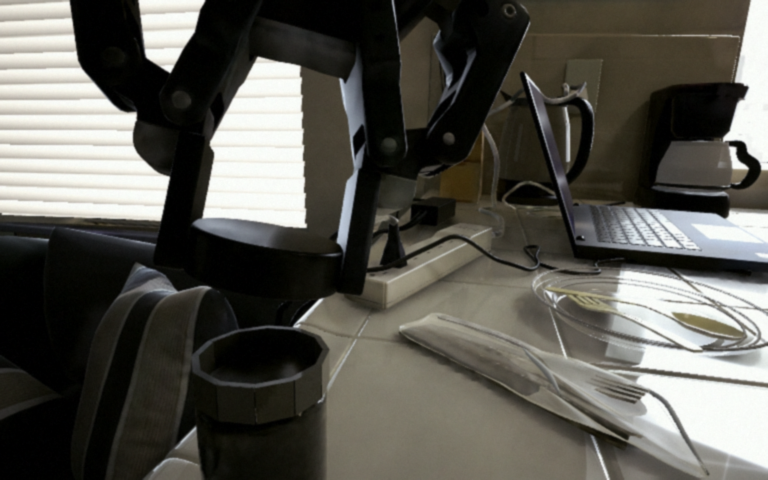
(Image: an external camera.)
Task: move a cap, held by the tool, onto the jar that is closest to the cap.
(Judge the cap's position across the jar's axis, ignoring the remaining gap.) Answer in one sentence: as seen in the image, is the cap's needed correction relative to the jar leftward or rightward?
Its needed correction is leftward.
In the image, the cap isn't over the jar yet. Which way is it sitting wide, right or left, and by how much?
Right, 1 mm
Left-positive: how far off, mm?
-1 mm
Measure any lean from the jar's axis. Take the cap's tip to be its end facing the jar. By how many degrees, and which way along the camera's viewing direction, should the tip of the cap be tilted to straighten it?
3° away from the camera
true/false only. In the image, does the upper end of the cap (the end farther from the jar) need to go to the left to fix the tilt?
true
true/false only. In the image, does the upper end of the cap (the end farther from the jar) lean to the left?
false
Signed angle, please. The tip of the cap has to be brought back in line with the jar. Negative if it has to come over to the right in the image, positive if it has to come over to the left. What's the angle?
-12°
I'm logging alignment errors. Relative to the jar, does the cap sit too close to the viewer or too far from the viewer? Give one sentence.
It sits too far from the viewer.
